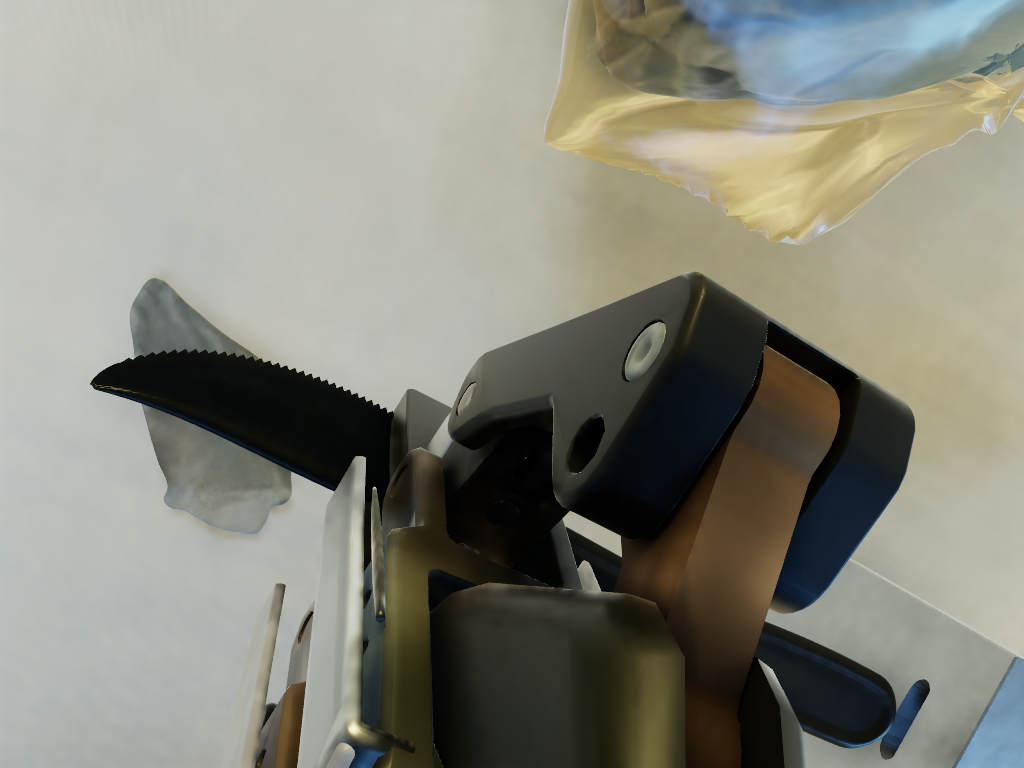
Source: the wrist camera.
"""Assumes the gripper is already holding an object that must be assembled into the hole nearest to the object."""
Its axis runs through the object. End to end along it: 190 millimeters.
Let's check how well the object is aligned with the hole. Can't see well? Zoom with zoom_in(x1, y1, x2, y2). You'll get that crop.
zoom_in(760, 528, 1000, 768)
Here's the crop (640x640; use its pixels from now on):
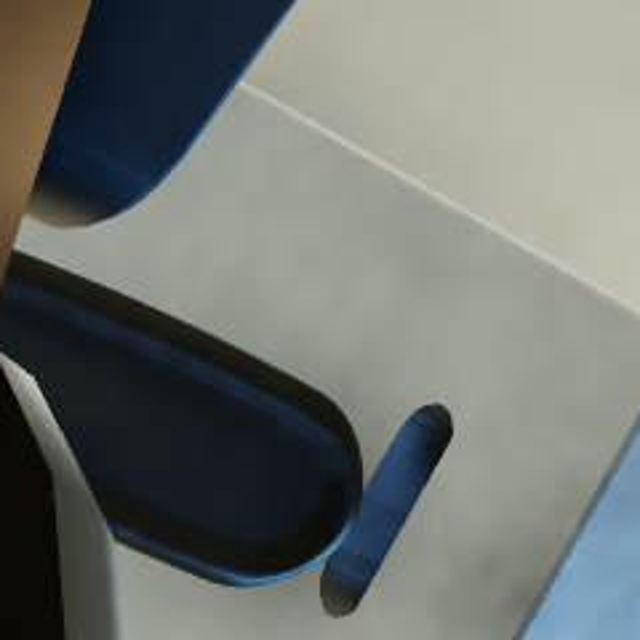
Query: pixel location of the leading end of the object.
(344, 523)
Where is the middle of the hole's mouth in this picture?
(383, 508)
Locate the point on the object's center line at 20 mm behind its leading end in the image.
(173, 439)
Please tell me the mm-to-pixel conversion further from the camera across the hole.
8.9
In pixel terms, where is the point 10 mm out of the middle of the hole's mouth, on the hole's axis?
(302, 469)
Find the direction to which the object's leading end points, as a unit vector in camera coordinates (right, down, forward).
[0.85, 0.46, 0.25]
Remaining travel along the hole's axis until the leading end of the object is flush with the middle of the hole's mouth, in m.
0.0083 m
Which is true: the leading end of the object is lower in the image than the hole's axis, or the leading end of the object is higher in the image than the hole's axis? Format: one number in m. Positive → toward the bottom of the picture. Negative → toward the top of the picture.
0.0027
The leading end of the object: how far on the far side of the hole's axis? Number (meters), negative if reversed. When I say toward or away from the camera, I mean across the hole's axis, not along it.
-0.0049
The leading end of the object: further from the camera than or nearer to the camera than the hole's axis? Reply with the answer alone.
Nearer
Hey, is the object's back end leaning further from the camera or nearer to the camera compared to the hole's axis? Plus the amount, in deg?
1° further
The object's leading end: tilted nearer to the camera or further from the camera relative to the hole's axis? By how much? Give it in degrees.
1° nearer
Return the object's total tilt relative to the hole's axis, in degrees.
1
